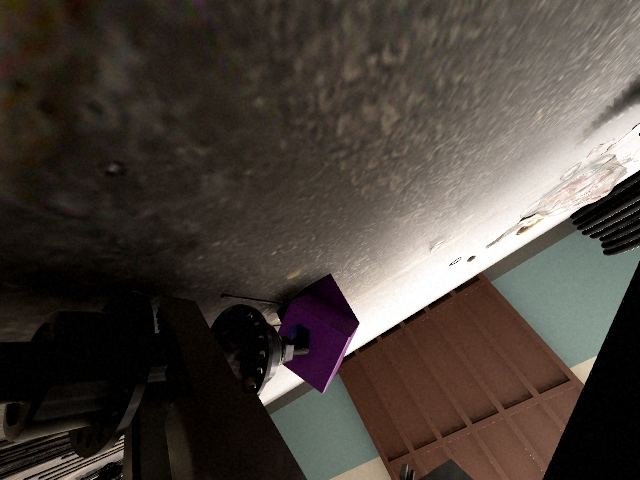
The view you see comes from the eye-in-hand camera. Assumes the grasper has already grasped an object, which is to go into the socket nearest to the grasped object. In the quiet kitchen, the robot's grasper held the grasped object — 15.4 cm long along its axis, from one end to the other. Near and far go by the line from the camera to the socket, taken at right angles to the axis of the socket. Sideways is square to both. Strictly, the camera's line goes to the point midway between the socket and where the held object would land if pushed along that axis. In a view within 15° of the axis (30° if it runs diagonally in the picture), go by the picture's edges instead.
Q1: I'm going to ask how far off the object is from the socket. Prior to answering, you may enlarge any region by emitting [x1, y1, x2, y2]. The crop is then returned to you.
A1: [240, 300, 390, 450]
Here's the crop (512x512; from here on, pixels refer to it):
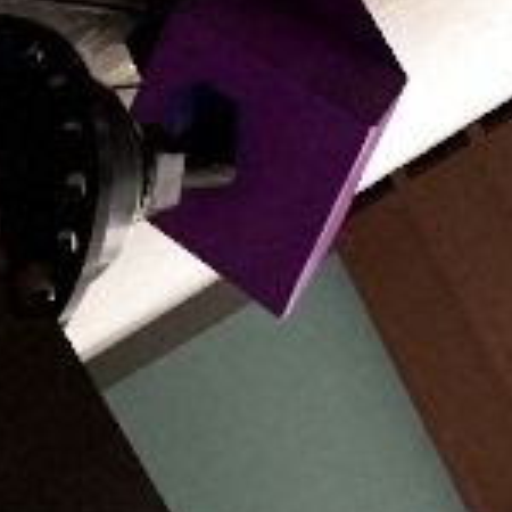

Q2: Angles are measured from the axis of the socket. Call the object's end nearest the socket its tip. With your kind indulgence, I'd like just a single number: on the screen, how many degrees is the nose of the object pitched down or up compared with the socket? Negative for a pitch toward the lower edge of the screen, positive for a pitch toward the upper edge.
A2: -20°

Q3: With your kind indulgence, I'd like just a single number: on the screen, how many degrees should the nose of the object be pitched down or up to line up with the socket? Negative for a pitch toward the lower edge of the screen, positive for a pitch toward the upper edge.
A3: +20°

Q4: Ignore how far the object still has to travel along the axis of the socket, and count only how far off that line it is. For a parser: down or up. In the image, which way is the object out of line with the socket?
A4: down

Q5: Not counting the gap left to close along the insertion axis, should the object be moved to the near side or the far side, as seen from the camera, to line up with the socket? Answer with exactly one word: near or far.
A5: far

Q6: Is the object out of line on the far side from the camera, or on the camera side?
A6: On the camera side, 1.7 mm.
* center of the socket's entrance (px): (204, 121)
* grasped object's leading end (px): (222, 164)
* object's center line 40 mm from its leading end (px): (60, 177)
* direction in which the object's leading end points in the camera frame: [0.53, 0.30, 0.79]
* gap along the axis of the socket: 0.66 cm
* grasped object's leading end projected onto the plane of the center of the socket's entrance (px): (236, 151)
